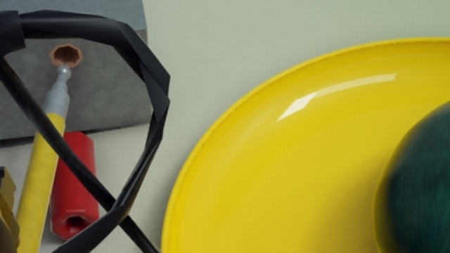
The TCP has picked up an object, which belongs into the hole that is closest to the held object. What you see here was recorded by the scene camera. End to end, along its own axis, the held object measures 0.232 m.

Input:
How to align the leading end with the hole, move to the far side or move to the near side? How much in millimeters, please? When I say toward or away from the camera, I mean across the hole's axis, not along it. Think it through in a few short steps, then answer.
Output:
Leading end at [65, 65], hole at [66, 56]
Gap along the axis ≈ 8.3 mm
Pushed straight in, it lands at [64, 51]
Its miss has a component of 4.8 px to the near side
Scale that way ≈ 1.97 px/mm
Offset = 4.8 / 1.97 = 2.4 mm
So: far side, 2.4 mm
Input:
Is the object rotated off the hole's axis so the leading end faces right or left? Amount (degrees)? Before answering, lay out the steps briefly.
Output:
Leading end at [65, 65]
50 mm back along its center line: [42, 163]
If it were straight, that would be at [71, 157]
The difference has a component of 28.7 px left
At about 2.93 px/mm, that's 28.7 / 2.93 = 9.8 mm
Its rear end leans asin(9.8 / 50) = 11° that way, so its leading end points right
So: right, 11°
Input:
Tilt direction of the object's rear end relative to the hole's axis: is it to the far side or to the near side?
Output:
far side
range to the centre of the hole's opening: 35.2 cm
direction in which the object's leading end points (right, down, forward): [0.03, -0.73, 0.68]
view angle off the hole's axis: 39°
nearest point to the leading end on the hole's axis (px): [67, 69]
